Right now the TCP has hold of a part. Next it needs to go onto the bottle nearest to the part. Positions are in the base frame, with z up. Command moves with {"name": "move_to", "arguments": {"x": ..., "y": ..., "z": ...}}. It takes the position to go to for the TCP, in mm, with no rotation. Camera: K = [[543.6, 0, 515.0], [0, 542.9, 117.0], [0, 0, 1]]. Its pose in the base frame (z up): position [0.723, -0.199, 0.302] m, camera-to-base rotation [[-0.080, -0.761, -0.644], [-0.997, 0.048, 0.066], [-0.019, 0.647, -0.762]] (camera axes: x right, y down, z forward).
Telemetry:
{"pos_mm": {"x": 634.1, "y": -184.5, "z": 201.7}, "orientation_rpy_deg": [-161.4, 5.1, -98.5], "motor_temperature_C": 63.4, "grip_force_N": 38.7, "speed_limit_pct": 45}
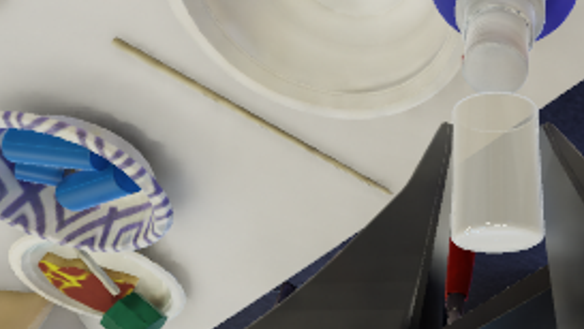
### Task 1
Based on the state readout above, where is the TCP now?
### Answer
{"x": 634.1, "y": -184.5, "z": 201.7}
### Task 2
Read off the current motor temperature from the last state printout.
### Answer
63.4 C
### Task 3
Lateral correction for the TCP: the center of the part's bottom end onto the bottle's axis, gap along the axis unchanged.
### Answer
{"name": "move_to", "arguments": {"x": 642.6, "y": -185.0, "z": 201.7}}
